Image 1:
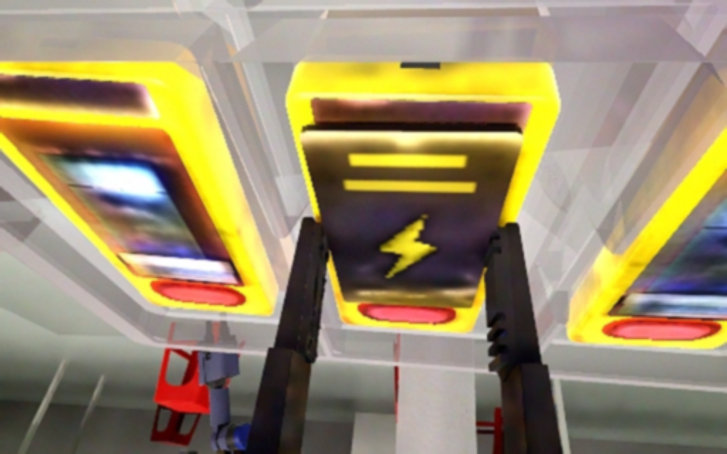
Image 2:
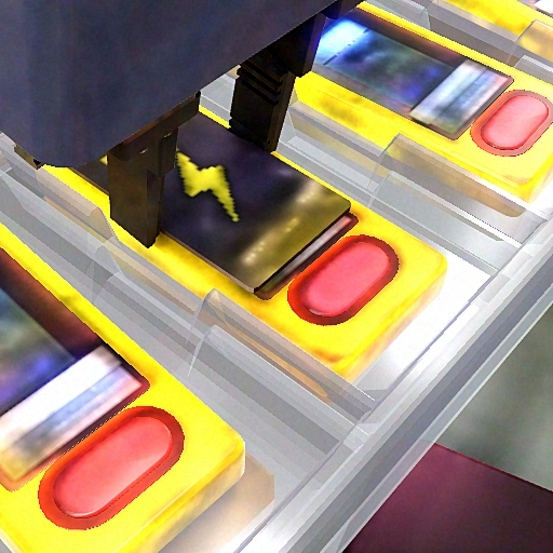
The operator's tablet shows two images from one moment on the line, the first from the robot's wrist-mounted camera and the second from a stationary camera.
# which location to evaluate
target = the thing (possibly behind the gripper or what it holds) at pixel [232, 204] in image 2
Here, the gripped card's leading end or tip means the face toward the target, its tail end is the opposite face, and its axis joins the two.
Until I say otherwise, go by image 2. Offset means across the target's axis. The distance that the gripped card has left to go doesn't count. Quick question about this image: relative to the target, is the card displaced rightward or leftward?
It's displaced leftward.

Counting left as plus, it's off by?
10.9 mm

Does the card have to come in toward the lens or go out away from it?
in

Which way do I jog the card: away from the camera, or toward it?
toward
